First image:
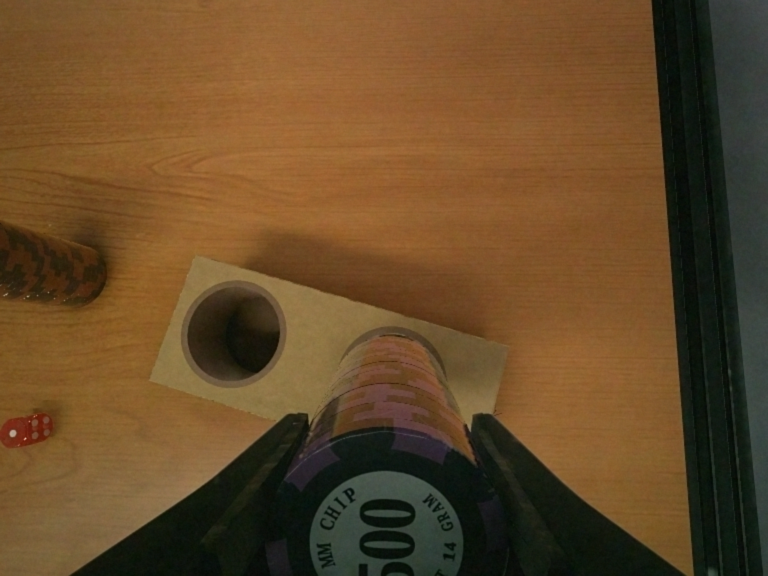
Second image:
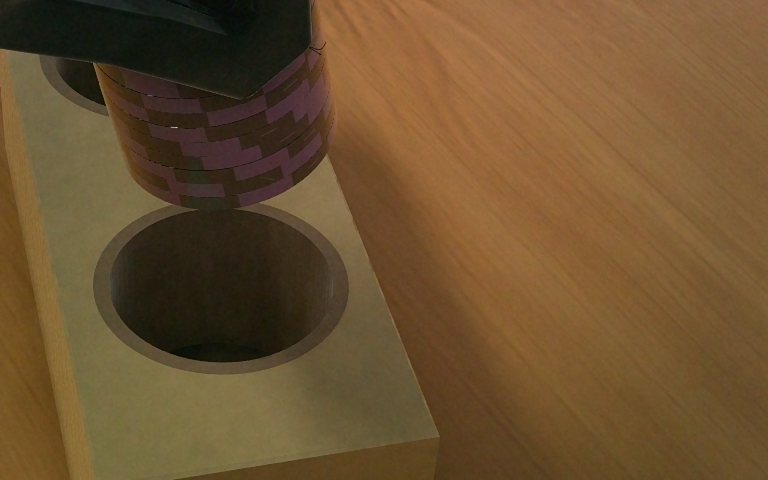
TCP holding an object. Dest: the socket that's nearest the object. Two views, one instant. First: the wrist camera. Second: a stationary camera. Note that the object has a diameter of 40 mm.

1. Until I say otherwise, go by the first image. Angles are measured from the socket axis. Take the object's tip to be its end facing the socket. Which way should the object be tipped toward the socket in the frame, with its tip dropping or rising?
dropping
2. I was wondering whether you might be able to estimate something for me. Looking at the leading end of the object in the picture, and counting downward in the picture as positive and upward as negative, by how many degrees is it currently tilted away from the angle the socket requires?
-13°
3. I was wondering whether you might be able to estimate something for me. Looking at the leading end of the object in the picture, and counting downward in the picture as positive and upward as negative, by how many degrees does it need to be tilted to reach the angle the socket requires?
+13°
